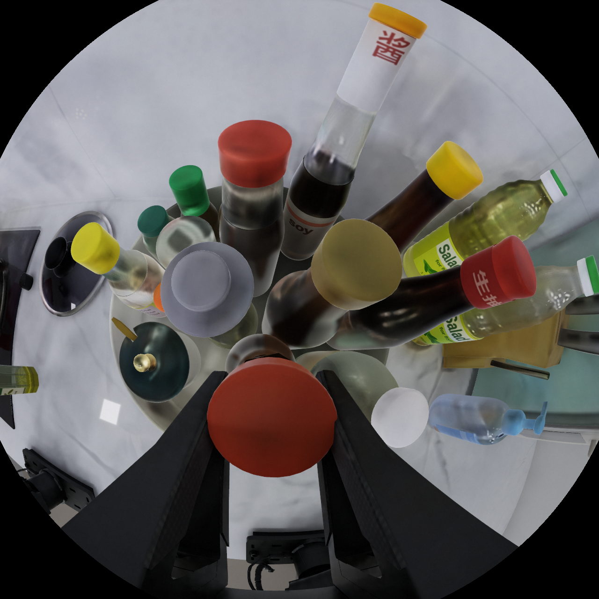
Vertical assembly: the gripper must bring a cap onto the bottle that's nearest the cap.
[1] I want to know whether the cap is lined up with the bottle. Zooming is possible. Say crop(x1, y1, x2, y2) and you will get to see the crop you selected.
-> crop(220, 310, 380, 470)
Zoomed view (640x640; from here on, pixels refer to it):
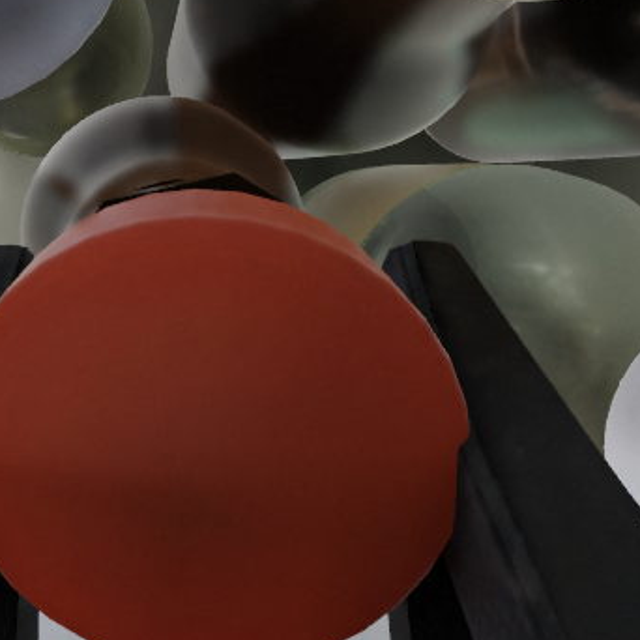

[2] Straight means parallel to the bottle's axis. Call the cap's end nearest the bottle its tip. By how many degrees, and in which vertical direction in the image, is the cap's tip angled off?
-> 7° up

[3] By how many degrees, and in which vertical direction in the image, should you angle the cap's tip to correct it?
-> 7° down

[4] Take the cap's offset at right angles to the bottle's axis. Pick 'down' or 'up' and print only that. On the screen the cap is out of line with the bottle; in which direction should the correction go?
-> up

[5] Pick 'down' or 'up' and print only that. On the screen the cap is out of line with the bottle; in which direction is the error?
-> down

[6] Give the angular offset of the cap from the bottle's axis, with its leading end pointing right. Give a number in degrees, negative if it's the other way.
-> +4

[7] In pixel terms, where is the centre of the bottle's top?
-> [207, 344]

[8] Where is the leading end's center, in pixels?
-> [209, 392]

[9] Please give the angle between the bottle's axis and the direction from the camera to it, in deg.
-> 12°

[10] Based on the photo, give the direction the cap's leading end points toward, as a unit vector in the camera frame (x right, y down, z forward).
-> [-0.13, 0.11, 0.99]

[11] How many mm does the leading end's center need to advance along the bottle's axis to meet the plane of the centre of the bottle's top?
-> Can't tell exactly from nearly end-on: about 0 to 6 mm. A look from the side would help.

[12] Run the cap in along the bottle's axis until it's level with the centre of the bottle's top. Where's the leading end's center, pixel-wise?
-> [206, 385]

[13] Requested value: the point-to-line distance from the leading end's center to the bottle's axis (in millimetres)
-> 3 mm
